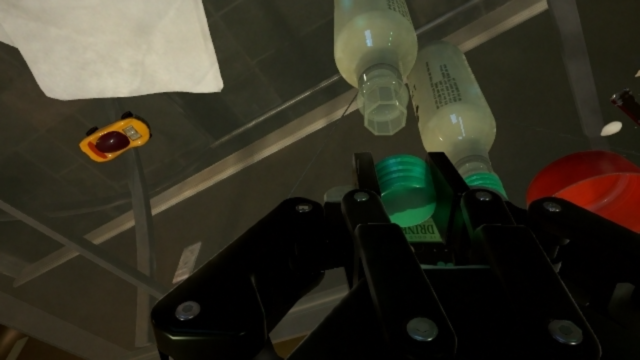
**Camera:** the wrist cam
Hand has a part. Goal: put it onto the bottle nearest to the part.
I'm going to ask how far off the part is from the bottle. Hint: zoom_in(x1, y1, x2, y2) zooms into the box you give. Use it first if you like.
zoom_in(300, 70, 490, 260)
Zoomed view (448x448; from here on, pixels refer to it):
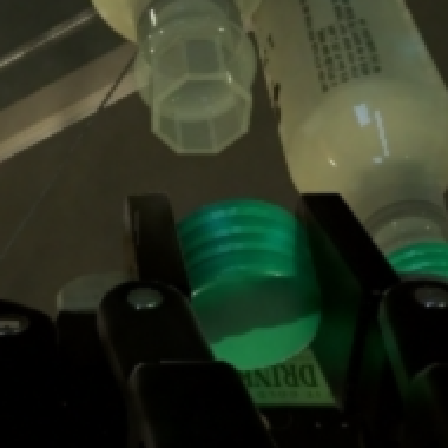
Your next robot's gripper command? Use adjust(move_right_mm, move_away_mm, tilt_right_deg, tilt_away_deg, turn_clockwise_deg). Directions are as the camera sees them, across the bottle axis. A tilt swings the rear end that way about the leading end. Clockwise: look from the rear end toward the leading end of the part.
adjust(-1.9, -6.5, 0, -1, 0)
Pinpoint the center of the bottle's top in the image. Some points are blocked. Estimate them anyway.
(201, 115)
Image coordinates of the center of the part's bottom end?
(233, 251)
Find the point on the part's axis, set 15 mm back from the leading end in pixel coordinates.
(244, 315)
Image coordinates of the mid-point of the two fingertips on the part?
(229, 242)
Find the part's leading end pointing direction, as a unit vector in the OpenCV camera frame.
[0.02, -0.71, 0.71]
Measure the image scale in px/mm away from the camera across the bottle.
4.2
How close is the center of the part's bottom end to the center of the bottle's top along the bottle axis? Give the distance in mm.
32.6 mm
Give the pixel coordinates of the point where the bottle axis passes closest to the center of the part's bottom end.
(218, 225)
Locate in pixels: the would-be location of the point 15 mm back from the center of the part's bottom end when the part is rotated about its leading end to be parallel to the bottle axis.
(243, 313)
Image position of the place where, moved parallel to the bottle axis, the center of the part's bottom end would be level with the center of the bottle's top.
(215, 139)
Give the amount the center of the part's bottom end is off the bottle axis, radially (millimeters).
6.8 mm
